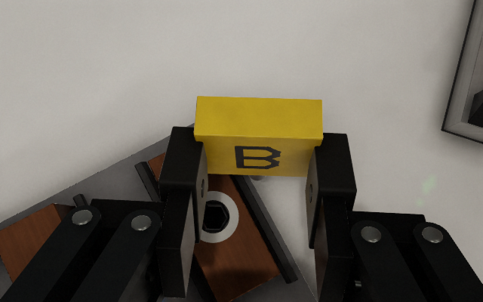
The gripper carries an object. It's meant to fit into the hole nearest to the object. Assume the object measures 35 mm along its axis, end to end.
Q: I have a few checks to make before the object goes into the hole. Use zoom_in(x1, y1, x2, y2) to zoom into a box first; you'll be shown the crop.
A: zoom_in(170, 70, 370, 270)
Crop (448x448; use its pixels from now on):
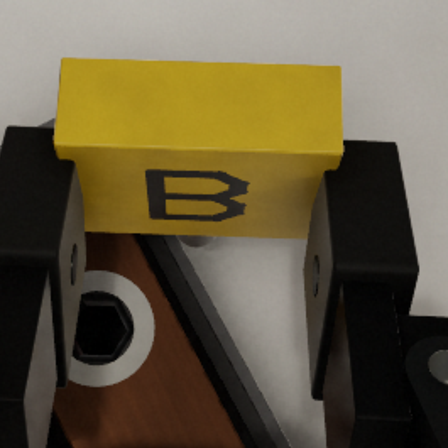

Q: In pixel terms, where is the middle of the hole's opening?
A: (97, 328)

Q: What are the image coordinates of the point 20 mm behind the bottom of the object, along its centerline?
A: (197, 167)

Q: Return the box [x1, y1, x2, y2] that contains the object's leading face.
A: [174, 210, 217, 251]

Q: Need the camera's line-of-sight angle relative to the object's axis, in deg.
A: 19

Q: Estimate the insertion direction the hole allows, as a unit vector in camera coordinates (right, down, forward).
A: [-0.04, 0.16, 0.99]

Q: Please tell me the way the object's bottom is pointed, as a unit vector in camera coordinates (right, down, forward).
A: [0.02, 0.37, 0.93]

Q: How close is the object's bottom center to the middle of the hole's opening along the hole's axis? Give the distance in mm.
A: Unclear when looking along the axis: about 1 to 15 mm. A look from the side would settle it.

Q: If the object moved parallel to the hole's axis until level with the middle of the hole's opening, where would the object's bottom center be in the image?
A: (194, 233)

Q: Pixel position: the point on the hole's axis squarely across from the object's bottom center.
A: (96, 327)

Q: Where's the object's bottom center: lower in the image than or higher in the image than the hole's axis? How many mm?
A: 11.7 mm higher

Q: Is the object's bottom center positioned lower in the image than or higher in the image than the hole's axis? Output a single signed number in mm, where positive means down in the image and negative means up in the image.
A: -11.7

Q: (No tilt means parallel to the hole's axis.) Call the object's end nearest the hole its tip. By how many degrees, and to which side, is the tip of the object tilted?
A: 3° to the right

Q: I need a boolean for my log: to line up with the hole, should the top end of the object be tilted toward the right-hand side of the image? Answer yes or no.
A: yes

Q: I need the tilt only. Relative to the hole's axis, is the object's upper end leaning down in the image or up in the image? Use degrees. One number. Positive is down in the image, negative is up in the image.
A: -13
